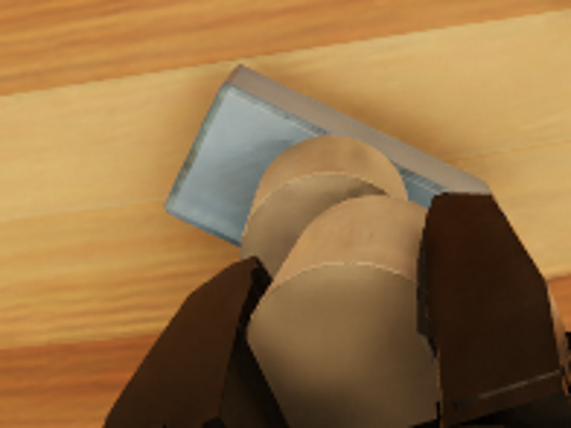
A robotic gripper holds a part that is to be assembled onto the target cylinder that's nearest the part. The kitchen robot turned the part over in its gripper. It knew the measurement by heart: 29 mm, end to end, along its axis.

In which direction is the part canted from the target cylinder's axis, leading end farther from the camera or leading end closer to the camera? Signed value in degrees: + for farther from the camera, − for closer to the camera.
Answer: -1
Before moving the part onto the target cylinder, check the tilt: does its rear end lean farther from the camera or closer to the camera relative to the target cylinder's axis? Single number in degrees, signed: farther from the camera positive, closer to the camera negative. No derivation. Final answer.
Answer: 1
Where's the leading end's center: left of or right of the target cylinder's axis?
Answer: right
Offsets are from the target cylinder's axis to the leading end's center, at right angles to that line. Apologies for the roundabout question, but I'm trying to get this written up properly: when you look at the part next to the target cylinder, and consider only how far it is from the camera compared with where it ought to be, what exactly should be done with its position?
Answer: Move it closer to the camera
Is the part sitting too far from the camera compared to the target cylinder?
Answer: Yes
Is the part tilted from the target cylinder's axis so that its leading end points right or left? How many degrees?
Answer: right, 9 degrees
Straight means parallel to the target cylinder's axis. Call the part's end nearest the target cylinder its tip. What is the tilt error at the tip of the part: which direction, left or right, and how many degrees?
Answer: Right, 9°
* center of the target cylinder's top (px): [329, 260]
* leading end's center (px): [380, 283]
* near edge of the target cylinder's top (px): [325, 172]
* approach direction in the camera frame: [-0.02, -0.13, 0.99]
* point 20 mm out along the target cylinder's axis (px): [328, 308]
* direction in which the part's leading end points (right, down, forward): [0.14, -0.14, 0.98]
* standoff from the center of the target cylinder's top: 6 mm
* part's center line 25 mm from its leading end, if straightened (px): [388, 351]
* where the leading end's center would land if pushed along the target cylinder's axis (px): [379, 270]
